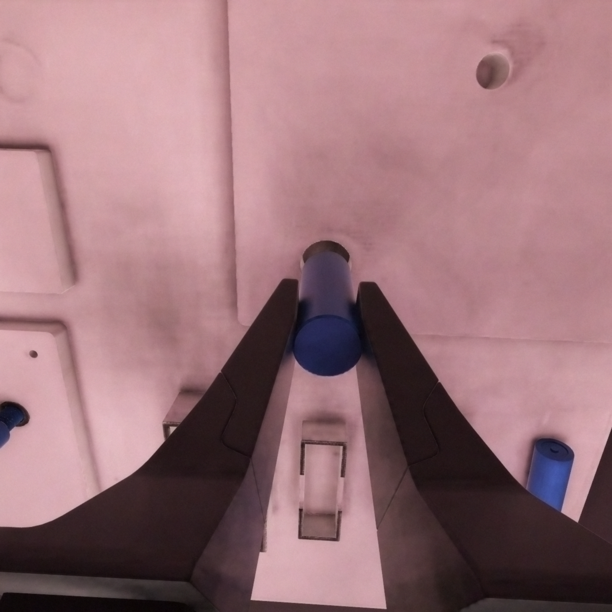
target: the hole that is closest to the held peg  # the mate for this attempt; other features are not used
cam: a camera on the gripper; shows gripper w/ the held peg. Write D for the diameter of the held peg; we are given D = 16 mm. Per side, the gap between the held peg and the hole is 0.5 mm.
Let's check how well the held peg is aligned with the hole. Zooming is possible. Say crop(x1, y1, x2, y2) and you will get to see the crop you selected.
crop(240, 200, 410, 370)
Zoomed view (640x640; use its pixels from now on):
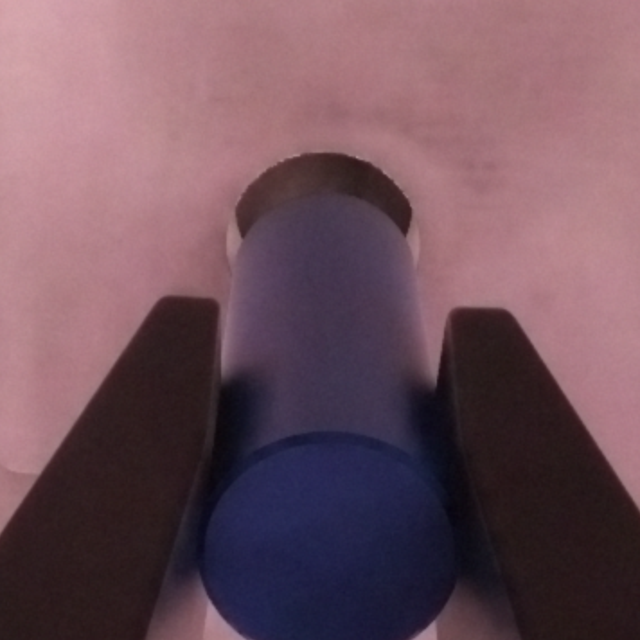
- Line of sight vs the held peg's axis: 19°
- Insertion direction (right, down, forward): [0.05, -0.37, 0.93]
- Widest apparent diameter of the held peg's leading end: 182 px
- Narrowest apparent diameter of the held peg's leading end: 171 px
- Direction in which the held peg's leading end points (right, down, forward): [0.04, -0.40, 0.92]
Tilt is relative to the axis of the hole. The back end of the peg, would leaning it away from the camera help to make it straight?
No
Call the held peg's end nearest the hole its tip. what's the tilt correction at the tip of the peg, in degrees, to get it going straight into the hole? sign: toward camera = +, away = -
-2°
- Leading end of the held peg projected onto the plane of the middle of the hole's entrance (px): (324, 266)
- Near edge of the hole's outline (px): (324, 152)
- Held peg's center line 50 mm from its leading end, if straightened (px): (321, 534)
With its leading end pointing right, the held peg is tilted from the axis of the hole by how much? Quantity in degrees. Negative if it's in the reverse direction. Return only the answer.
-1
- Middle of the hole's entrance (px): (322, 247)
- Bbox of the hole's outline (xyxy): [227, 152, 420, 338]
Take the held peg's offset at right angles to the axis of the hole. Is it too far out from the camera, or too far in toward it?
Too far out from the camera, 1.8 mm.
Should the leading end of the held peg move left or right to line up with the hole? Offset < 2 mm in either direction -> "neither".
neither
